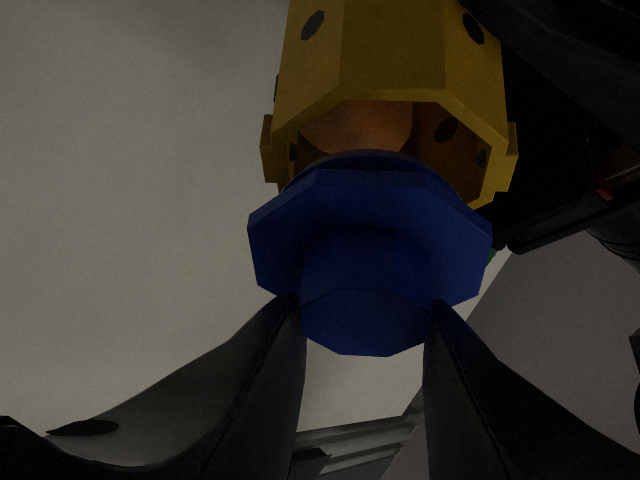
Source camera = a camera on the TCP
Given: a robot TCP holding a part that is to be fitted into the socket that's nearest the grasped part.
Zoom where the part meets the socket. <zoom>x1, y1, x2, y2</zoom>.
<zoom>260, 0, 620, 360</zoom>
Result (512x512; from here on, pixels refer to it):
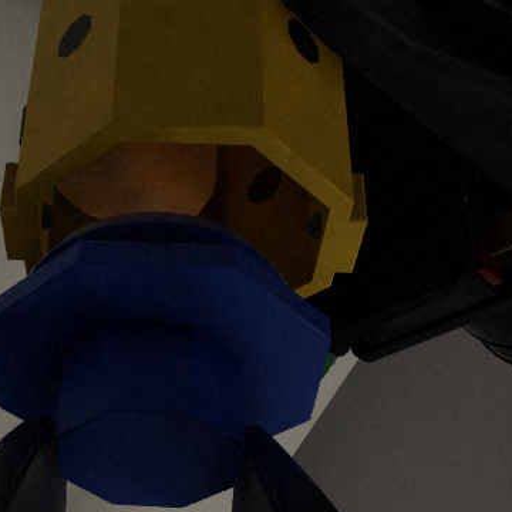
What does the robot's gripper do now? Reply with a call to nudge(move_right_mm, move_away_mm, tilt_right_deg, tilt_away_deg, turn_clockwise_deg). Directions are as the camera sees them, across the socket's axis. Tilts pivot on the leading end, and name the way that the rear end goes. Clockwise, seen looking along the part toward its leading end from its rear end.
nudge(2.9, -7.5, 0, 4, 0)
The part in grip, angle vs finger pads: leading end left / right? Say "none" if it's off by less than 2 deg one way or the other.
none
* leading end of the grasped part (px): x=156, y=293
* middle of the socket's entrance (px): x=178, y=241
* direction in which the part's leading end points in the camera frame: [0.08, -0.79, 0.60]
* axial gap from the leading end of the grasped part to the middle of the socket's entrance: 3.8 mm
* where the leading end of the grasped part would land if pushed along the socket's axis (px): x=157, y=272
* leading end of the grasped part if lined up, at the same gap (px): x=178, y=262
